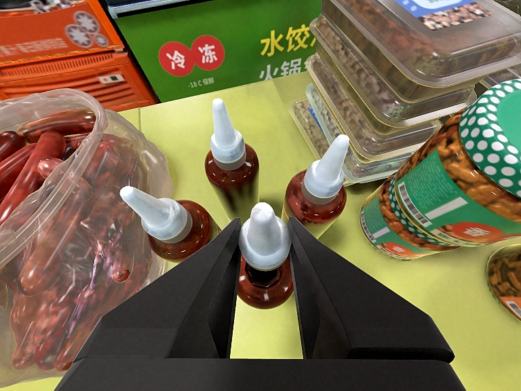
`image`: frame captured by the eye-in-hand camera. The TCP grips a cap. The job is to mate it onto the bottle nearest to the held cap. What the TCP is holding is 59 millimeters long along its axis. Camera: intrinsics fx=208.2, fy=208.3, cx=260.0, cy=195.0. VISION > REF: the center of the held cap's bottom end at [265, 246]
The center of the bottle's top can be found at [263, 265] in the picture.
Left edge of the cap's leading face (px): [241, 246]
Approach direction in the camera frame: [0.04, 0.42, 0.91]
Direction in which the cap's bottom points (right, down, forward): [0.03, 0.42, 0.91]
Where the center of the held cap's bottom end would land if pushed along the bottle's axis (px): [265, 248]
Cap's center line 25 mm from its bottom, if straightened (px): [264, 236]
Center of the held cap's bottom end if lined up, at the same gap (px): [263, 264]

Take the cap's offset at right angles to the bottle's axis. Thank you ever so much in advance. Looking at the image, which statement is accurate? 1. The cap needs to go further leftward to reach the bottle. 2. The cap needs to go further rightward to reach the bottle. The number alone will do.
1

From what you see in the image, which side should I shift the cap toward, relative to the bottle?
The left

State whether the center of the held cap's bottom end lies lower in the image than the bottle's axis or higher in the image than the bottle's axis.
Higher

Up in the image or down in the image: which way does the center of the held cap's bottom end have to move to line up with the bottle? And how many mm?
10.4 mm down
